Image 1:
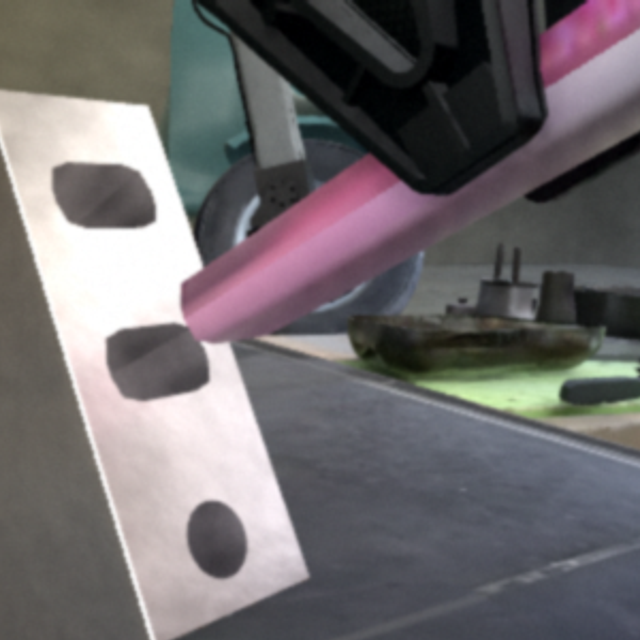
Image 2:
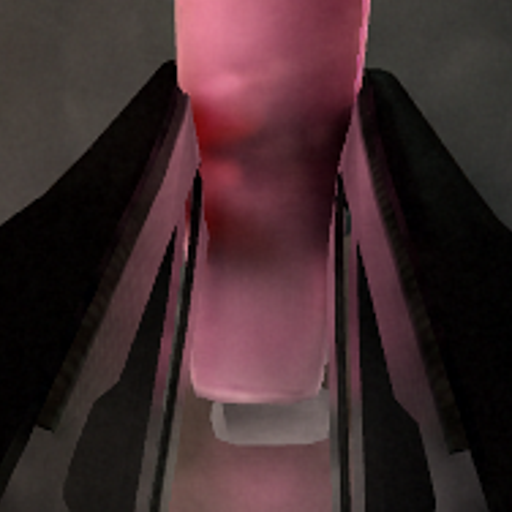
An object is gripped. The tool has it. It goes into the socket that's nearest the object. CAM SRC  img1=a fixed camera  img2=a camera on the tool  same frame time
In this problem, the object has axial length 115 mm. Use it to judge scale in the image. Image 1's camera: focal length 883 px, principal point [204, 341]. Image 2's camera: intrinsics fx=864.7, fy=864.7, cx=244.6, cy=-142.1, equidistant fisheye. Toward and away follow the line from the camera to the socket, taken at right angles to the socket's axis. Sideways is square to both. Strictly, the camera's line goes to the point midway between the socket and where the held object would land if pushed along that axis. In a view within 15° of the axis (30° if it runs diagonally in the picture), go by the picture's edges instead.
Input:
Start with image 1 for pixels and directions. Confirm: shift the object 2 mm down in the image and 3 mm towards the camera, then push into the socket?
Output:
No. Swing the object's rear end 4° away from the camera, pivoting on its leading end. Then make that move, and push it straight in.
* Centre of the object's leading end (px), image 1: [231, 306]
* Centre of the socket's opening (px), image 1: [159, 360]
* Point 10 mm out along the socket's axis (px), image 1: [196, 339]
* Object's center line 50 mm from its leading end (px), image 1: [494, 151]
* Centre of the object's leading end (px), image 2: [256, 377]
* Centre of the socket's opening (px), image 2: [273, 414]
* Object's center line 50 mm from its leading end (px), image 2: [265, 159]
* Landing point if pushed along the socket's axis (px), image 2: [261, 426]
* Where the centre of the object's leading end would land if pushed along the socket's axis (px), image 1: [164, 346]
